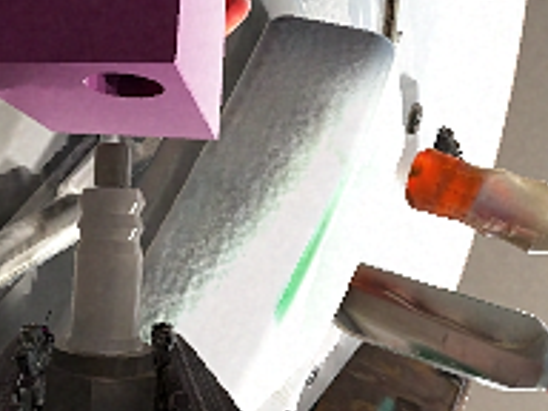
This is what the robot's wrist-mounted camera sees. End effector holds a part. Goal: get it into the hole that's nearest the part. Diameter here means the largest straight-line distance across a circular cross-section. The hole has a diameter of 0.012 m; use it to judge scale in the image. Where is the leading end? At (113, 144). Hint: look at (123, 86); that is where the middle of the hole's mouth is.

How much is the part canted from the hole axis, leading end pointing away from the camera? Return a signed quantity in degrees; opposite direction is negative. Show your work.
If it were straight, the part would be seen about 78° from end-on
It's seen about 84° from end-on
Its rear end leans 84 - 78 = 6° farther from the camera, so its leading end points closer to the camera
Answer: -6

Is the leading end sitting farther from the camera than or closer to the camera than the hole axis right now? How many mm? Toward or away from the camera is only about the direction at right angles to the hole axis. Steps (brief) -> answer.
Leading end at (113, 144), hole at (123, 86)
Gap along the axis ≈ 7.4 mm
Pushed straight in, it lands at (118, 99)
Its miss has a component of 13.9 px farther from the camera
Scale that way ≈ 1.83 px/mm
Offset = 13.9 / 1.83 = 7.6 mm
Answer: farther, 7.6 mm

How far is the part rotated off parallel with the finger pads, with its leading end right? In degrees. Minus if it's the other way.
+1

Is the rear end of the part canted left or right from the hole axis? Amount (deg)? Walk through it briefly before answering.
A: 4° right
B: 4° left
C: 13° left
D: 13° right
Leading end at (113, 144)
30 mm back along its center line: (104, 333)
If it were straight, that would be at (90, 335)
The difference has a component of 14.4 px right
At about 6.43 px/mm, that's 14.4 / 6.43 = 2.2 mm
Its rear end leans asin(2.2 / 30) = 4° that way, so its leading end points left
Answer: A

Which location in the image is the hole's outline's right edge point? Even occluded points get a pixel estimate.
(164, 90)

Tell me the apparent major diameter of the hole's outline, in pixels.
82 px

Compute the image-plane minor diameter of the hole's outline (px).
24 px

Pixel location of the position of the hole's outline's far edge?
(122, 97)

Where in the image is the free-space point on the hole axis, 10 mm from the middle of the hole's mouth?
(116, 151)

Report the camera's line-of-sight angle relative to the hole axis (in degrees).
73°
